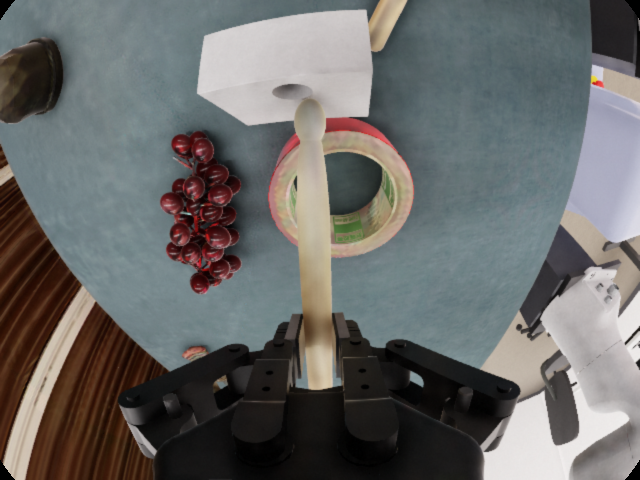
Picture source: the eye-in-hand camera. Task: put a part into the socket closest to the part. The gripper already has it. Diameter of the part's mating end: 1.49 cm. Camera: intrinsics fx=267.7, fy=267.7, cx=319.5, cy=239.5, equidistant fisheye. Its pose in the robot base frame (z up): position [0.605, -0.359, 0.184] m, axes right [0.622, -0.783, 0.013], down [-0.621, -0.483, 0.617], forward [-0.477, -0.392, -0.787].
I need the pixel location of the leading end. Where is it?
x=309, y=98

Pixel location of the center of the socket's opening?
x=292, y=92

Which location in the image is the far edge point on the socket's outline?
x=292, y=99

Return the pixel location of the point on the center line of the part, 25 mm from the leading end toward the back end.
x=310, y=149

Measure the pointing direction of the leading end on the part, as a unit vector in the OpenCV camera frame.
[-0.03, -0.96, -0.29]

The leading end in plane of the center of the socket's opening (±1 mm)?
Yes

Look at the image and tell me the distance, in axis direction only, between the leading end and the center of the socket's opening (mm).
0

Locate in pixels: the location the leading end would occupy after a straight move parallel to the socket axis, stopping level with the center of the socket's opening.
x=309, y=97

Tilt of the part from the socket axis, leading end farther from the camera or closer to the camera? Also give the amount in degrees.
9° closer

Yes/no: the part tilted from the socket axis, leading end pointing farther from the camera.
No

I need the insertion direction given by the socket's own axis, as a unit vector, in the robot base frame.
[0.67, 0.55, -0.50]

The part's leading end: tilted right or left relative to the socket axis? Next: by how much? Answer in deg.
1° left

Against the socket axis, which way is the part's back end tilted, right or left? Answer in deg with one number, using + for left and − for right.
-1

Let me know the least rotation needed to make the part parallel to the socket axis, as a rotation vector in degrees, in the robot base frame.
[-6, 7, -1]

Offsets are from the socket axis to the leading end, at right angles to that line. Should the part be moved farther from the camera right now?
No
